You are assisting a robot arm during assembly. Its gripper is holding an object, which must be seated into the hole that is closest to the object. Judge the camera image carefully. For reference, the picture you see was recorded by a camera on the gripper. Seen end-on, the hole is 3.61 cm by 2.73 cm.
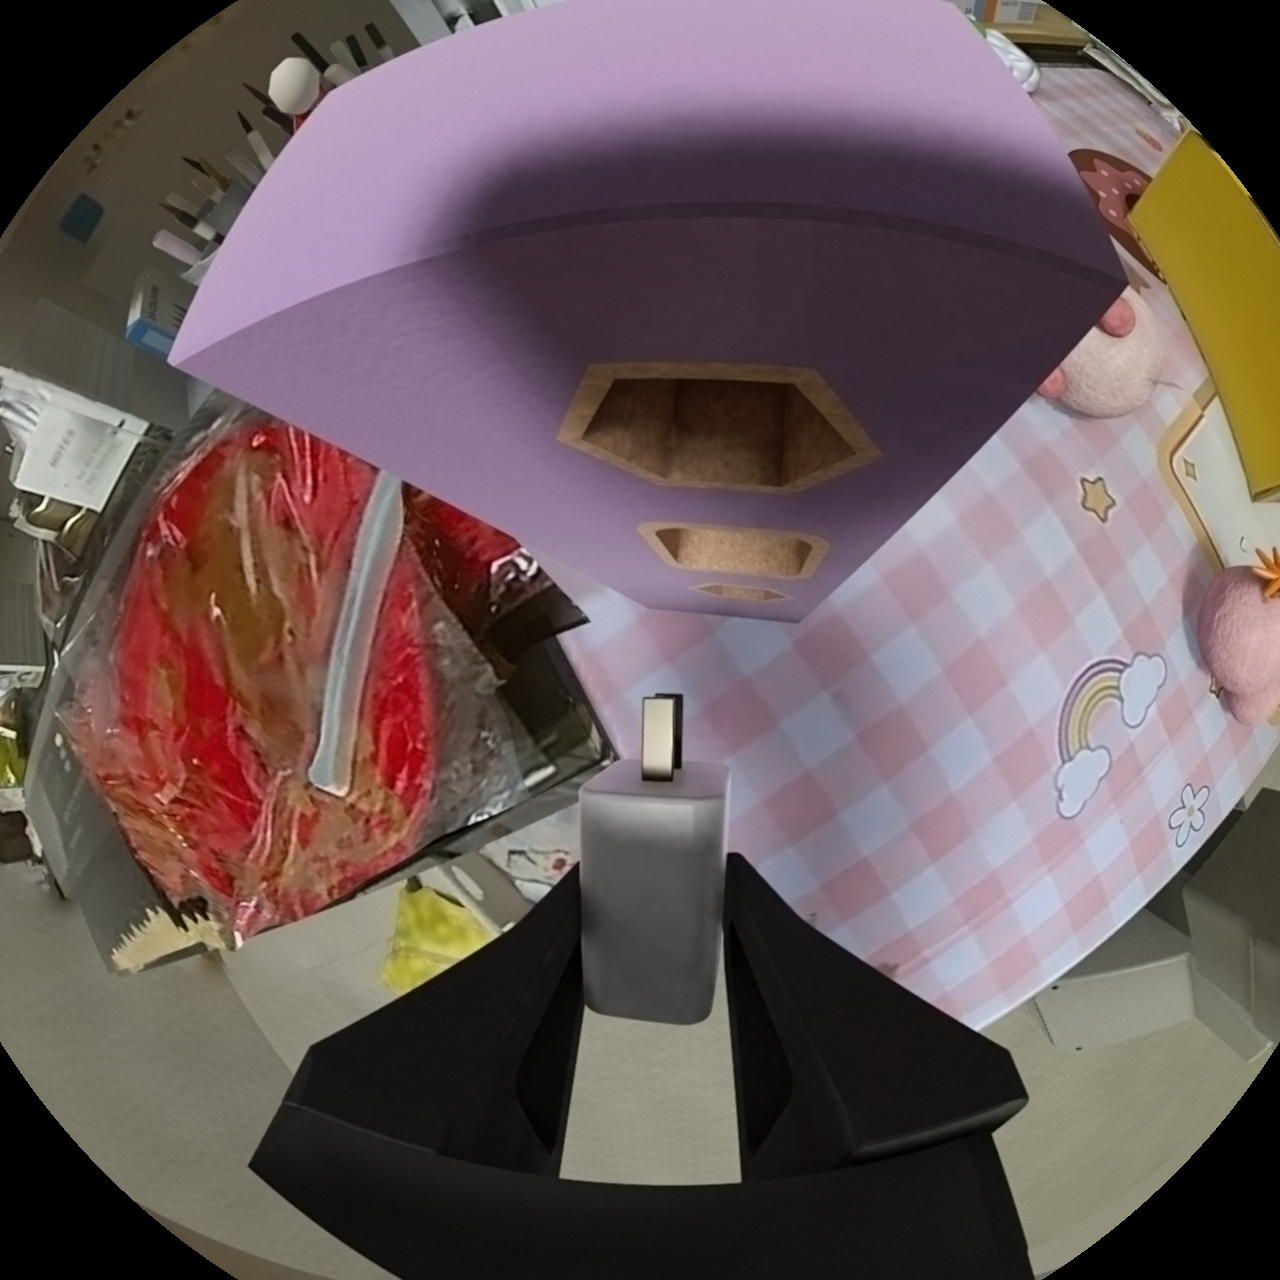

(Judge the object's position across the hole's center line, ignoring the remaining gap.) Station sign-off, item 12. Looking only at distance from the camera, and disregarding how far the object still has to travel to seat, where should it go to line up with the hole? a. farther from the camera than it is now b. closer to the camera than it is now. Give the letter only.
b

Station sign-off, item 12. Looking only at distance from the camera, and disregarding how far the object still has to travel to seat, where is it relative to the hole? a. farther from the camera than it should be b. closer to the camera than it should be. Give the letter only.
a

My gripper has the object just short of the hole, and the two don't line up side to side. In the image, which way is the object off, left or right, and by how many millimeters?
Left, 11.0 mm

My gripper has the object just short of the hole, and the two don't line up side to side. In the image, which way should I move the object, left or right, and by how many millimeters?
Right, 11.0 mm

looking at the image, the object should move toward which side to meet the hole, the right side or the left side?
the right side

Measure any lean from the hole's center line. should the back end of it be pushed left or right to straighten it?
left

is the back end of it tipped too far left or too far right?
right
